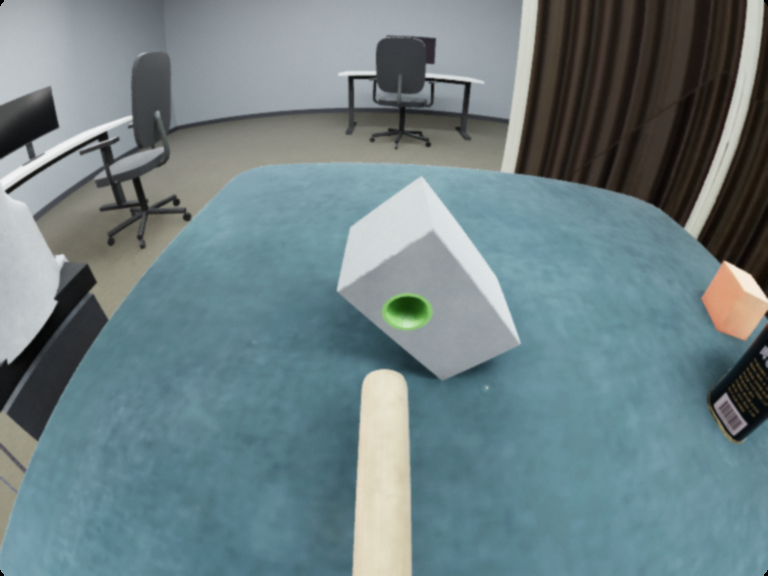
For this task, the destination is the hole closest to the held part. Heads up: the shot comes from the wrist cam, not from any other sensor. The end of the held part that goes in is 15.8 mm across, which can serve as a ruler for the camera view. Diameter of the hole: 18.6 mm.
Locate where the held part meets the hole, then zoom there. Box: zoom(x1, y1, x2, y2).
zoom(230, 250, 520, 540)
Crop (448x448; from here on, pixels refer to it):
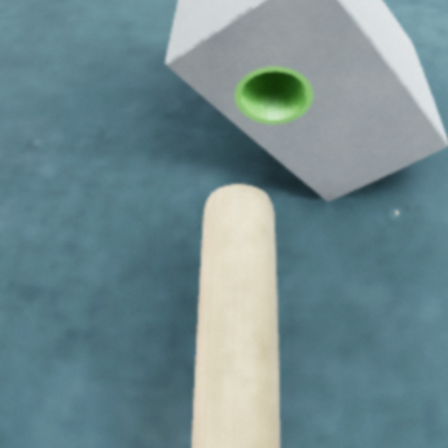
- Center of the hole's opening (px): [274, 97]
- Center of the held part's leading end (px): [239, 197]
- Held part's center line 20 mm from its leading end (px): [237, 276]
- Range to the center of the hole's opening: 14.0 cm
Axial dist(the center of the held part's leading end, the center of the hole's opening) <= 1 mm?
No
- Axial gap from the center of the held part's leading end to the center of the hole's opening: 34.8 mm
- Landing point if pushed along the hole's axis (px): [241, 92]
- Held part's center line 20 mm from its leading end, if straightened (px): [237, 276]
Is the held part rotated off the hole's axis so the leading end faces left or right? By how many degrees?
0°
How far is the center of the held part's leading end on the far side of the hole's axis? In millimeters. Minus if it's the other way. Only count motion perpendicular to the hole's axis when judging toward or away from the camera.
-2.0
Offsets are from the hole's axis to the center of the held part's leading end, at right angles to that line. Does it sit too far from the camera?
No.
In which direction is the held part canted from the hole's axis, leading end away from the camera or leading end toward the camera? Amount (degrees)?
1° away
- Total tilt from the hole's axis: 1°
